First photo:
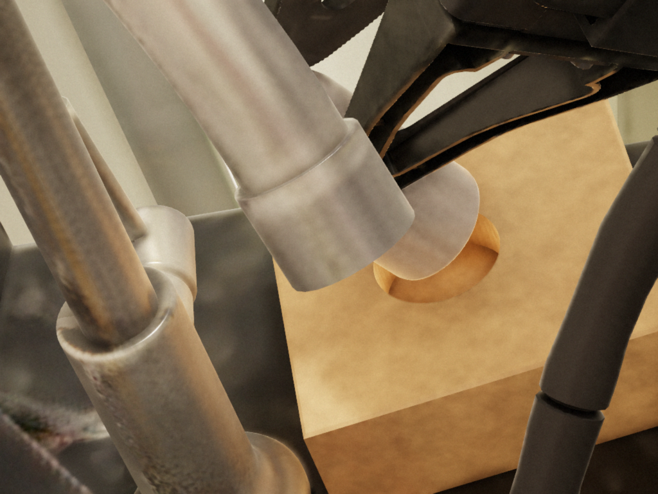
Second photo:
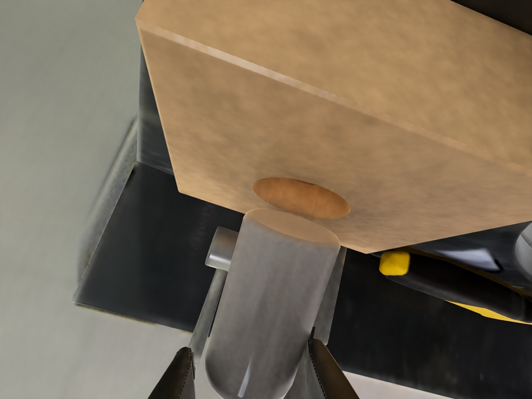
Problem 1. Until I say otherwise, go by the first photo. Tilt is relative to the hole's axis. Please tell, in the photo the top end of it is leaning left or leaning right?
left

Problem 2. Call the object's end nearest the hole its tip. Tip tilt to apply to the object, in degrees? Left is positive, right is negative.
+29°

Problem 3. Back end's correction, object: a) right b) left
a

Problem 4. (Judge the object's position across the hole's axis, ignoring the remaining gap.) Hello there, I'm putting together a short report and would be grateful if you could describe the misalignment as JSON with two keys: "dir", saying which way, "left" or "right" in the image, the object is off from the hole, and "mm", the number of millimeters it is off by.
{"dir": "right", "mm": 2.1}

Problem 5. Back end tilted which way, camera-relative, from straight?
Toward the camera.
